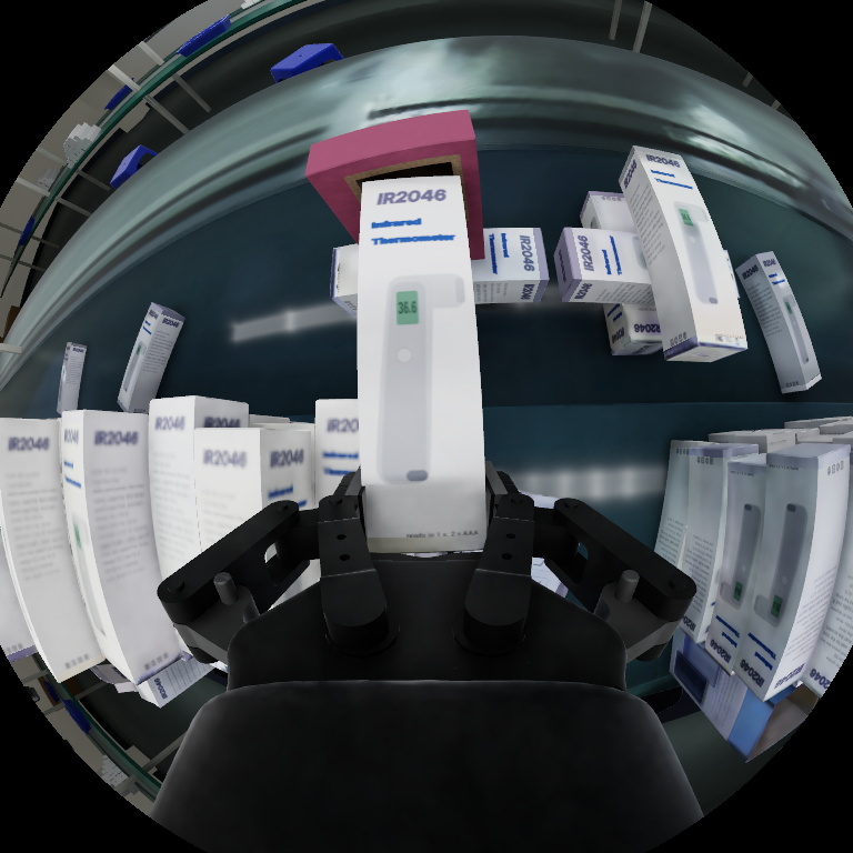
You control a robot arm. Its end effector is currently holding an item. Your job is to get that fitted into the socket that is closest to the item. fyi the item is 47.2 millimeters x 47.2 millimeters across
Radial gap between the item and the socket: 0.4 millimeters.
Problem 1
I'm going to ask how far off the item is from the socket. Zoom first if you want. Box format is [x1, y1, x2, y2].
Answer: [170, 70, 630, 530]
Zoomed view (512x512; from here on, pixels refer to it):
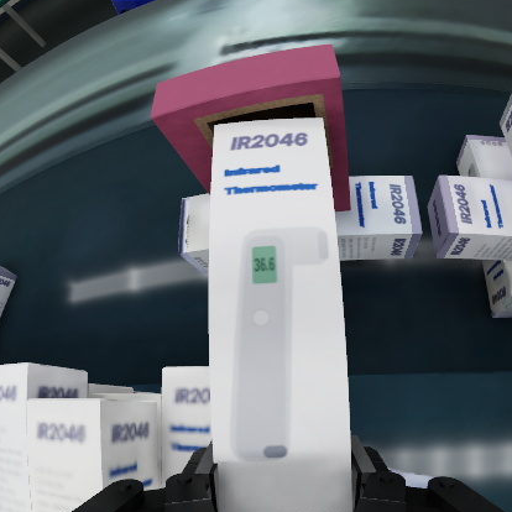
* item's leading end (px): (271, 150)
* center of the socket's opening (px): (270, 142)
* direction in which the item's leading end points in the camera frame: [-0.04, -1.00, 0.03]
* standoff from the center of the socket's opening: 3.4 mm
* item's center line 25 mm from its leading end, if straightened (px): (273, 189)
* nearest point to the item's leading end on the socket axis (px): (270, 147)
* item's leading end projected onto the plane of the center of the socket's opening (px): (271, 145)
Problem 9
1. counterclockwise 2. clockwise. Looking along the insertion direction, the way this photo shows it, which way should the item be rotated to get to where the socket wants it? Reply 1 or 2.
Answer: 1
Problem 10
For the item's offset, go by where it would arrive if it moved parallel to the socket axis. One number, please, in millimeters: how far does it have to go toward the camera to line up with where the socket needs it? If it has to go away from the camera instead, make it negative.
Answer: +1.9 mm
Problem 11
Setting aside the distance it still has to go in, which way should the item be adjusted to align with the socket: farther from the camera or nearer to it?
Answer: Nearer
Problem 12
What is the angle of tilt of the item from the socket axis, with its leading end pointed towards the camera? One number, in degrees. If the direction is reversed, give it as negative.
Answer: 0
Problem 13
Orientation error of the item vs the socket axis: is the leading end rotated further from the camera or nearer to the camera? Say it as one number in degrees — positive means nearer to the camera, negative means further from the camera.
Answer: 0
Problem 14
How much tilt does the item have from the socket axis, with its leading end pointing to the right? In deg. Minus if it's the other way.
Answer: 1
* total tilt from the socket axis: 1°
